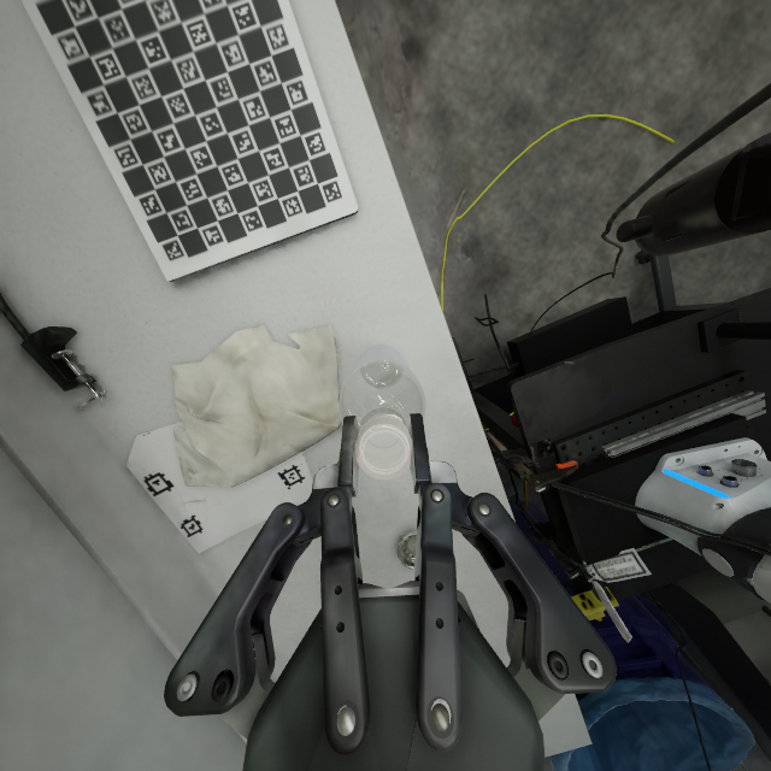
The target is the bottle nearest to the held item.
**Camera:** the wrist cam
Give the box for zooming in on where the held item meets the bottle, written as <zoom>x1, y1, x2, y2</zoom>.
<zoom>330, 360, 460, 490</zoom>
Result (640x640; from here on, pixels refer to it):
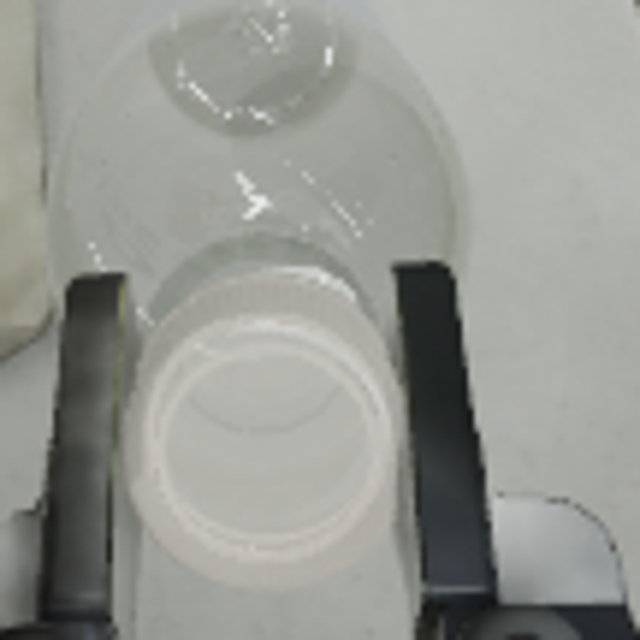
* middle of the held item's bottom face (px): [265, 399]
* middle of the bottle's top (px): [261, 355]
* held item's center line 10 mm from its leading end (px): [266, 427]
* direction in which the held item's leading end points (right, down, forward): [-0.02, -0.08, 1.00]
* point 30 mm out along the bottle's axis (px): [263, 471]
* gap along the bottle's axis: 12.5 mm
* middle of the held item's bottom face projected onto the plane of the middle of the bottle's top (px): [264, 356]
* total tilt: 8 degrees
